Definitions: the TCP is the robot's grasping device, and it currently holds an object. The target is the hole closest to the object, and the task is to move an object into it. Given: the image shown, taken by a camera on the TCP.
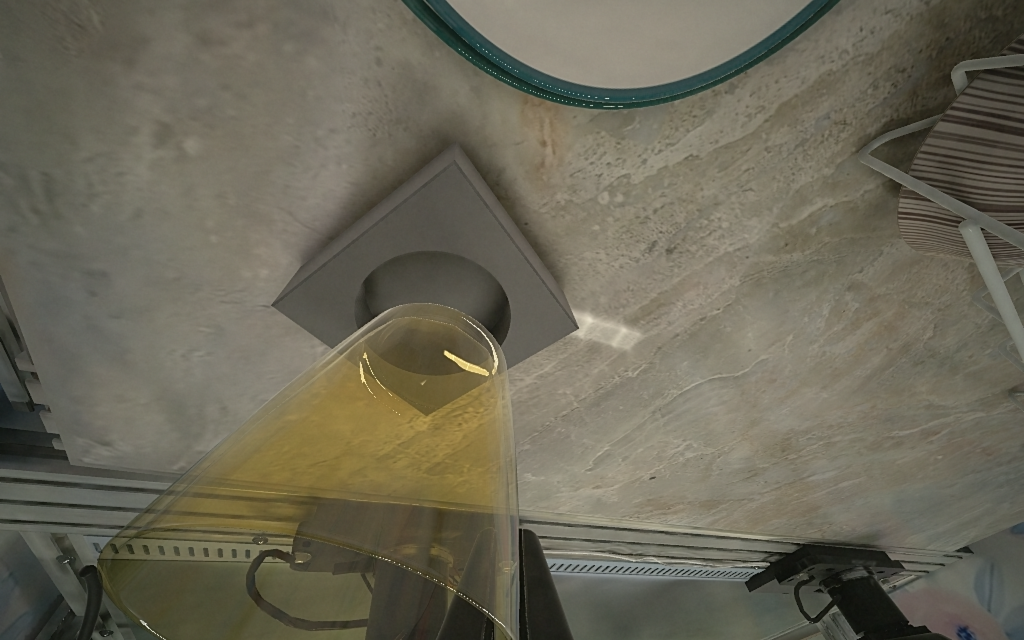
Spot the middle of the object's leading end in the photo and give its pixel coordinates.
(434, 365)
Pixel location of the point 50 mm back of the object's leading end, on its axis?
(390, 467)
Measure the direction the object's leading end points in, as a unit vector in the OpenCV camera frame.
[0.08, -0.51, 0.86]
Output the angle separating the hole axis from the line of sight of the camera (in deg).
36 degrees
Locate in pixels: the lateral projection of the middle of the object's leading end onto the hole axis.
(432, 352)
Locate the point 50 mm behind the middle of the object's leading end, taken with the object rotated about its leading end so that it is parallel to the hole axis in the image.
(424, 476)
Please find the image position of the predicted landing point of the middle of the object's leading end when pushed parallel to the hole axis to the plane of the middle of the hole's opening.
(437, 333)
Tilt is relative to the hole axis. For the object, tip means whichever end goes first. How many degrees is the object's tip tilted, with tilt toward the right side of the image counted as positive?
12°
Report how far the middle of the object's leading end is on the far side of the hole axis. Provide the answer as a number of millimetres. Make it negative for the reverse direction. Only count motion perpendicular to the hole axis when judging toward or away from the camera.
+7.3
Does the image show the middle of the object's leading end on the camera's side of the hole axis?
No
